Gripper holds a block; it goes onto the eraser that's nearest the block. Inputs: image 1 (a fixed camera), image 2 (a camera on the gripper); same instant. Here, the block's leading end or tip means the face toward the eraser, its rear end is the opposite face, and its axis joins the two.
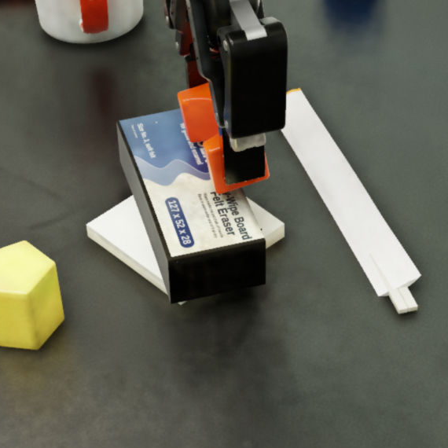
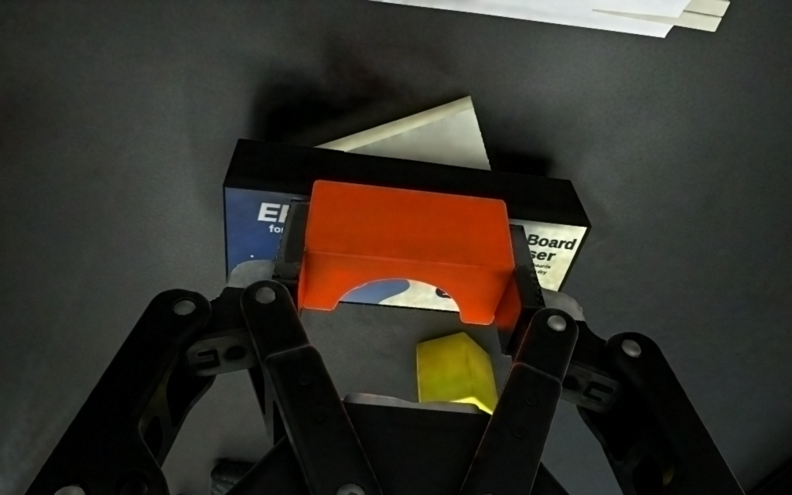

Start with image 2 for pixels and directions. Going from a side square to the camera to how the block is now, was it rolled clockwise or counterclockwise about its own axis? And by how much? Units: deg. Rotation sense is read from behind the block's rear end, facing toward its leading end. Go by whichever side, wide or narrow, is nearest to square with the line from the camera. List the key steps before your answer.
Across its leading end, its midline runs from (313, 210) to (494, 229)
Square to the camera, that would run from (313, 218) to (497, 221)
So it's rolled about 7° clockwise
Answer: 7 deg clockwise
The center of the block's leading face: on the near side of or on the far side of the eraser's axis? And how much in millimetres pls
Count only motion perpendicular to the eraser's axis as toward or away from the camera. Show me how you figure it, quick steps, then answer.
Image 2: leading end at (405, 220), eraser at (405, 261)
Image 1: leading end at (227, 156), eraser at (187, 176)
Let g be the gap along the axis, d the offset away from image 2's camera, and s the offset to the right in image 2
s ≈ 1.0 mm
In image 2 it looks -13.7 mm out along the axis: 0.68 g + 0.74 d = -13.7
In image 1 it looks 9.6 mm out along the axis: 0.79 g - 0.25 d - 0.56 s = 9.6
Solving: g = 5.4 mm, d = -23.5 mm
Answer: 23.5 mm to the near side
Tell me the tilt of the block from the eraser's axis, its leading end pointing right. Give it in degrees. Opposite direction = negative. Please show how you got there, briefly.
Leading end at (405, 220)
20 mm back along its center line: (404, 266)
If it were straight, that would be at (407, 260)
The difference has a component of 3.8 px left
At about 3.26 px/mm, that's 3.8 / 3.26 = 1.2 mm
Its rear end leans asin(1.2 / 20) = 3° that way, so its leading end points right
Answer: 3
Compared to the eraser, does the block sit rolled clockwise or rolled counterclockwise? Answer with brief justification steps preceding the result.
Across its leading end, its midline runs from (313, 210) to (494, 229)
Matched to the eraser, that would run from (313, 208) to (494, 231)
So it's rolled about 2° counterclockwise
Answer: counterclockwise
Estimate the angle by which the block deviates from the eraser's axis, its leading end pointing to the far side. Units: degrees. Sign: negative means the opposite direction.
-7
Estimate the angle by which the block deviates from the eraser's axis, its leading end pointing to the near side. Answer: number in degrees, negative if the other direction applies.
7
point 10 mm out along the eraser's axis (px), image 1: (186, 162)
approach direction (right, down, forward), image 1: [0.09, 0.77, 0.64]
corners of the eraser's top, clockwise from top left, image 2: (222, 184), (597, 225), (549, 323), (227, 295)
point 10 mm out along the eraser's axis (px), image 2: (406, 280)
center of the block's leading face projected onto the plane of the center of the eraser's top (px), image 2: (404, 210)
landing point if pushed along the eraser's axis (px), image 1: (227, 164)
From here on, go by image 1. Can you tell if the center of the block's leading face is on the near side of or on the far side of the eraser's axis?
far side
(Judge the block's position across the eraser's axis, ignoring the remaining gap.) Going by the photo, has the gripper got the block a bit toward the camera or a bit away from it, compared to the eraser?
A bit away from the camera, 9.1 mm.
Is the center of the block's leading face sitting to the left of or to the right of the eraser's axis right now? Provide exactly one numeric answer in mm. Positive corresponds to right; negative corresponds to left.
21.8
